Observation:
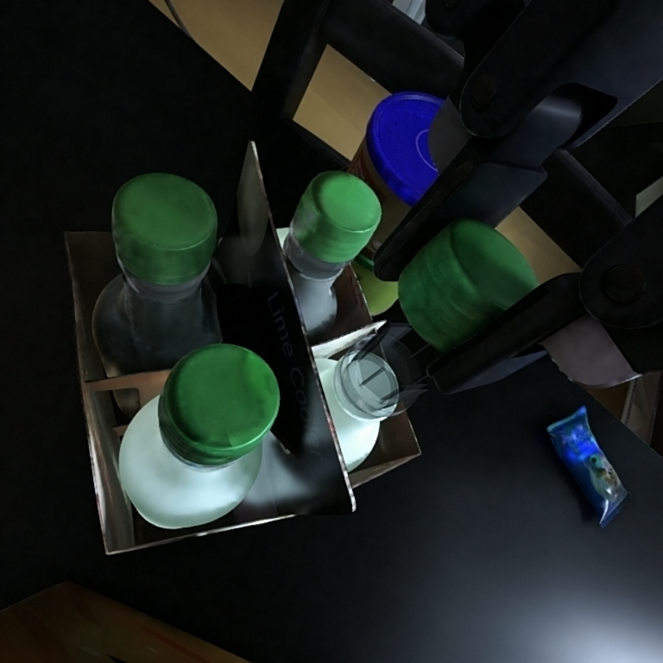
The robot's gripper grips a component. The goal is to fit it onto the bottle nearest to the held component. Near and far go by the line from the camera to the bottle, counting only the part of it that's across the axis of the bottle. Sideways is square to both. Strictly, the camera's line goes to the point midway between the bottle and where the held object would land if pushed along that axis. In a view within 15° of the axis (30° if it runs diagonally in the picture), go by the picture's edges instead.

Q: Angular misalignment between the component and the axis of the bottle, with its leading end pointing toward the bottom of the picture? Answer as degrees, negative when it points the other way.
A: 2
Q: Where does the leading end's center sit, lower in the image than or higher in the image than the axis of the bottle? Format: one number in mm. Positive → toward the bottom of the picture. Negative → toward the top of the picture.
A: -4.2
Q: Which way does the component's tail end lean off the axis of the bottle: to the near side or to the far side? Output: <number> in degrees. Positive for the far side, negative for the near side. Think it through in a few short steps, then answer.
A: Leading end at [440, 310]
10 mm back along its center line: [470, 284]
If it were straight, that would be at [468, 288]
The difference has a component of 4.8 px to the far side
At about 3.13 px/mm, that's 4.8 / 3.13 = 1.5 mm
Its tail end leans asin(1.5 / 10) = 9° that way, so its leading end points to the near side
Answer: 9
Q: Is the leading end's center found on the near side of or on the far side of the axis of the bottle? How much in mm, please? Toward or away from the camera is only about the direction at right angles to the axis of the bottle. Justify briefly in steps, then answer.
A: Leading end at [440, 310], bottle at [409, 355]
Gap along the axis ≈ 21.7 mm
Pushed straight on, it lands at [394, 346]
Its miss has a component of 6.0 px to the near side
Scale that way ≈ 2.85 px/mm
Offset = 6.0 / 2.85 = 2.1 mm
Answer: near side, 2.1 mm
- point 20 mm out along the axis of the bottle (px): [453, 323]
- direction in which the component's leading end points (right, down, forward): [-0.45, 0.51, 0.73]
